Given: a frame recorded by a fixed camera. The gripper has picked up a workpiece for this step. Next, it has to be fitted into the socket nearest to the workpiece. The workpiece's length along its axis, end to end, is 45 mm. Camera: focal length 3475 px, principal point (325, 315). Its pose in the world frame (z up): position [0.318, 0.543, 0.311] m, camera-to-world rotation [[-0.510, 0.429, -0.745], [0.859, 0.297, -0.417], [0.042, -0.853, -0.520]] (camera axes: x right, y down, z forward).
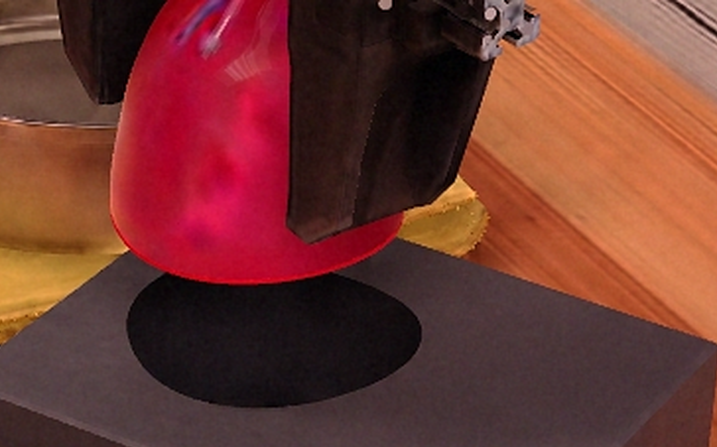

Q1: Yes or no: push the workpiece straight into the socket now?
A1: No. Shift the workpiece 3.1 mm right and 3.9 mm closer to the camera. Then guide it straight in.
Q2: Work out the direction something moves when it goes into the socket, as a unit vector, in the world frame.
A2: [0.00, 0.00, -1.00]
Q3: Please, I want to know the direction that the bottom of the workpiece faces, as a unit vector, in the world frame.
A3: [0.00, 0.00, -1.00]
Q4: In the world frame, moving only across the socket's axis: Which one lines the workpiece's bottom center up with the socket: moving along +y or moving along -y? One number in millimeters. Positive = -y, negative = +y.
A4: -4.6
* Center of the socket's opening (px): (271, 330)
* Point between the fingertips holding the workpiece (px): (254, 143)
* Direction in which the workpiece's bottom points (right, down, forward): [-0.04, 0.85, 0.52]
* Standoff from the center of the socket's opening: 17.6 mm
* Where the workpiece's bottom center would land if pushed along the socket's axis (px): (251, 315)
